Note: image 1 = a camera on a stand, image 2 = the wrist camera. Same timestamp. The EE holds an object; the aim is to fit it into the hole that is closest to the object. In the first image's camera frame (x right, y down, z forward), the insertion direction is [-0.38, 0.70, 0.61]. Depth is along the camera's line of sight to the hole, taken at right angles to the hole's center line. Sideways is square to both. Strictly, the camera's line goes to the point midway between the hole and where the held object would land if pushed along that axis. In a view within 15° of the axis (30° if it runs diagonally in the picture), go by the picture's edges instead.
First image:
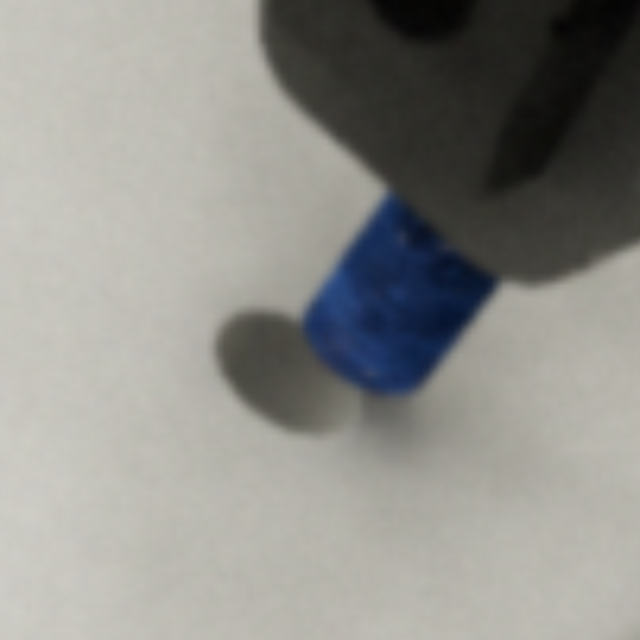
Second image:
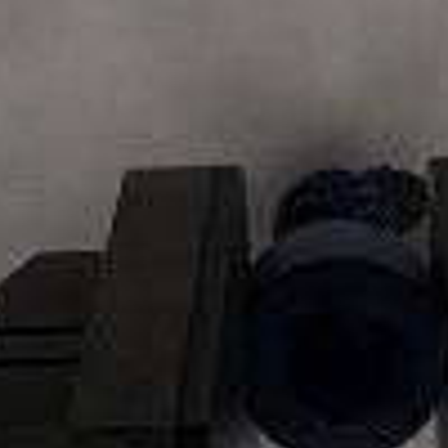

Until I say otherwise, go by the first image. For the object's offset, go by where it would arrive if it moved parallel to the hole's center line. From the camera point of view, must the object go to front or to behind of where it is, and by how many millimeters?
To front, 3 mm
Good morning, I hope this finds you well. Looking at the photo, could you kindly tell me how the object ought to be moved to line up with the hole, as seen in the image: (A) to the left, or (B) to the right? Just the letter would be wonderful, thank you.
A
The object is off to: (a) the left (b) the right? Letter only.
b
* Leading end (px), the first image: [365, 345]
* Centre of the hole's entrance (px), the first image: [289, 370]
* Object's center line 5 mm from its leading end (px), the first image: [406, 289]
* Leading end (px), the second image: [333, 223]
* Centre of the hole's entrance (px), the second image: [383, 233]
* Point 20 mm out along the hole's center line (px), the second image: [391, 326]
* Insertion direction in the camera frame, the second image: [-0.03, -0.18, 0.98]
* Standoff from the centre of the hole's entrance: 3 mm
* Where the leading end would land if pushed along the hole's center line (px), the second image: [333, 213]
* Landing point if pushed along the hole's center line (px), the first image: [343, 374]
